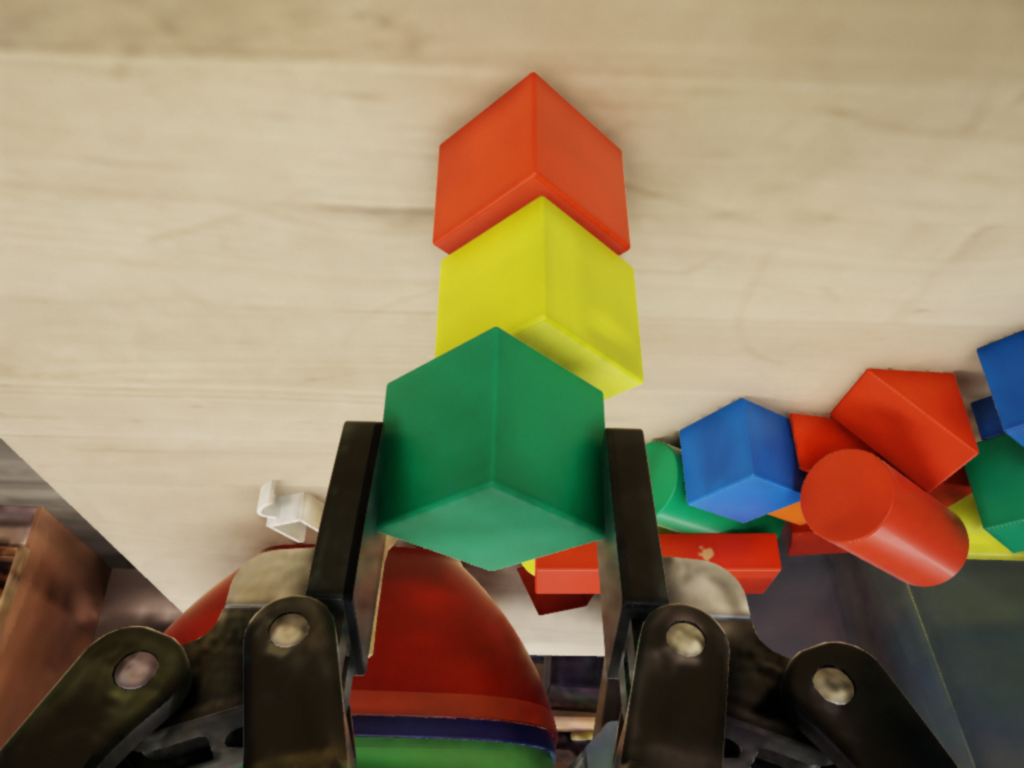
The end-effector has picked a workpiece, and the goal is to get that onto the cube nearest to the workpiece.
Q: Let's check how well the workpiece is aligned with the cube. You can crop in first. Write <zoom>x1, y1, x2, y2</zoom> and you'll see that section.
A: <zoom>180, 220, 690, 730</zoom>
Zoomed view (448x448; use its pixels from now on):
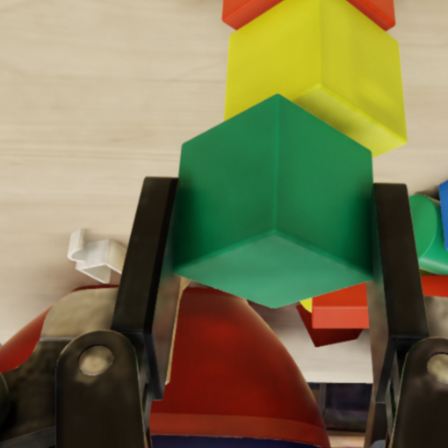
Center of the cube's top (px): (315, 141)
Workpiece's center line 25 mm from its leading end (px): (274, 255)
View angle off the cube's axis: 58°
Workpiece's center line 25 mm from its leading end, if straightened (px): (274, 255)
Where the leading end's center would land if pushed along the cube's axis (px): (277, 134)
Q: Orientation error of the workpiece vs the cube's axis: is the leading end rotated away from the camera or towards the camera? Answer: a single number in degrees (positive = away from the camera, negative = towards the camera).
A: 0
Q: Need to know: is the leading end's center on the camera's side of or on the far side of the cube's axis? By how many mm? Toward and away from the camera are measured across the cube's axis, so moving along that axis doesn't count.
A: Camera's side, 2.8 mm
